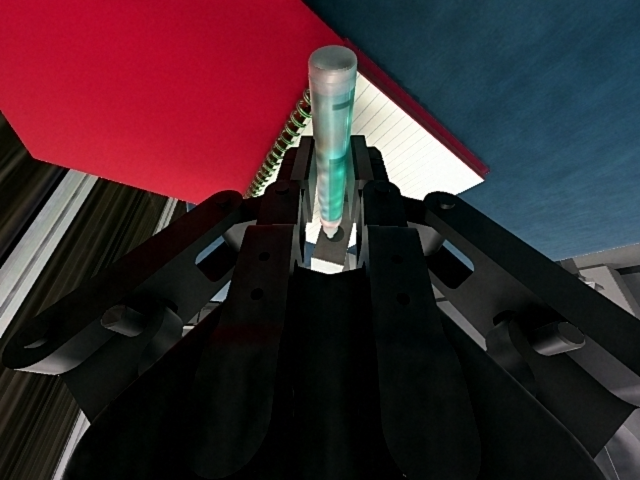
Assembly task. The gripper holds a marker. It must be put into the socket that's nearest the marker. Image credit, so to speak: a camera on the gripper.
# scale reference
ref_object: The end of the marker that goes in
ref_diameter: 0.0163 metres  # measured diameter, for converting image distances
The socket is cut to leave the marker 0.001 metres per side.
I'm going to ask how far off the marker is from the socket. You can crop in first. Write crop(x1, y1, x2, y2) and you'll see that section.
crop(270, 200, 370, 300)
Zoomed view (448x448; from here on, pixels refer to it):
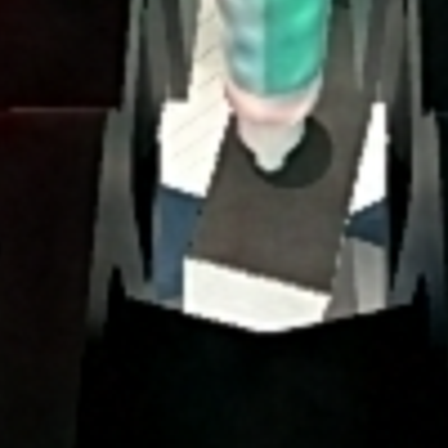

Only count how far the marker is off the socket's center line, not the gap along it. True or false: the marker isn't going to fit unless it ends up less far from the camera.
False

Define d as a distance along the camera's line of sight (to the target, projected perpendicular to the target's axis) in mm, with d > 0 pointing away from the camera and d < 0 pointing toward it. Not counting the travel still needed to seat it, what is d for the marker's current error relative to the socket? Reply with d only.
-9.2

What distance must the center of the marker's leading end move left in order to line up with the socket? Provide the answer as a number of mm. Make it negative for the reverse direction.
-2.9

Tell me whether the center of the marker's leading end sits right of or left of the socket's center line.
Left
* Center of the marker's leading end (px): [270, 171]
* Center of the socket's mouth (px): [289, 148]
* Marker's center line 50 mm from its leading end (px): [272, 22]
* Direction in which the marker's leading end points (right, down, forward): [0.04, 0.44, 0.90]
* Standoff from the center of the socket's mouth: 6.3 mm
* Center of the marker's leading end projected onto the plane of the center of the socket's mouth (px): [268, 185]
